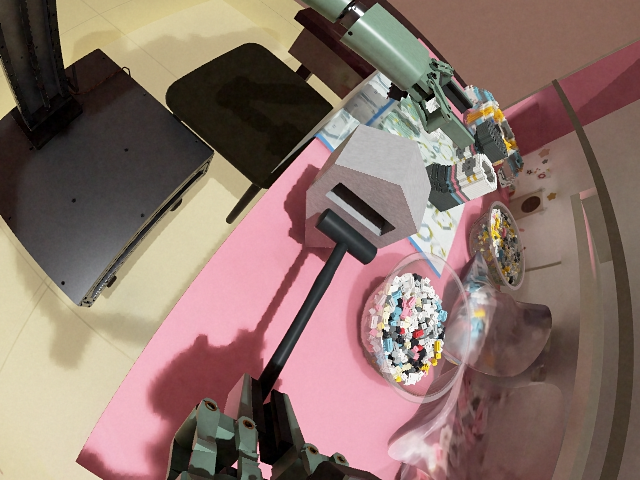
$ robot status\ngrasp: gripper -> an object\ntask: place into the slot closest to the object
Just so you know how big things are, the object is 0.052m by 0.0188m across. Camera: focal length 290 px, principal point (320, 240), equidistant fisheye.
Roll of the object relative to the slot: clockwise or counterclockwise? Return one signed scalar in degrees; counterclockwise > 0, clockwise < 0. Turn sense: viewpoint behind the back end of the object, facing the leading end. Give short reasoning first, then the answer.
Across its leading end, its midline runs from (326, 208) to (374, 247)
Matched to the slot, that would run from (326, 208) to (375, 247)
So it's rolled about 1° clockwise
Answer: -1

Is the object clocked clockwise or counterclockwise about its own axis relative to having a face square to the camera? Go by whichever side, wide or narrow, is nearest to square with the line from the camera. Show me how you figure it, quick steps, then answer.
Across its leading end, its midline runs from (326, 208) to (374, 247)
Square to the camera, that would run from (323, 213) to (380, 243)
So it's rolled about 21° clockwise
Answer: clockwise

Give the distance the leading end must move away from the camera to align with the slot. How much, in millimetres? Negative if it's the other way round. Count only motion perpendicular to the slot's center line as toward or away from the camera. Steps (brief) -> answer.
Leading end at (351, 228), slot at (360, 211)
Gap along the axis ≈ 6.7 mm
Pushed straight in, it lands at (354, 222)
Its miss has a component of 12.5 px farther from the camera
Scale that way ≈ 0.75 px/mm
Offset = 12.5 / 0.75 = 16.7 mm
Answer: -16.7

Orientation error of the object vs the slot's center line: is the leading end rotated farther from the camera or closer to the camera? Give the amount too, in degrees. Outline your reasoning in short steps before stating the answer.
Leading end at (351, 228)
50 mm back along its center line: (323, 280)
If it were straight, that would be at (326, 280)
The difference has a component of 1.7 px farther from the camera
At about 0.52 px/mm, that's 1.7 / 0.52 = 3.3 mm
Its back end leans asin(3.3 / 50) = 4° that way, so its leading end points closer to the camera
Answer: closer, 4 degrees

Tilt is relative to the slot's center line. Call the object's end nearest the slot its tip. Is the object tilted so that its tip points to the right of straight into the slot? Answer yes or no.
yes
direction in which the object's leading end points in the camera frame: [0.46, -0.78, 0.42]
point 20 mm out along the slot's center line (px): (351, 231)
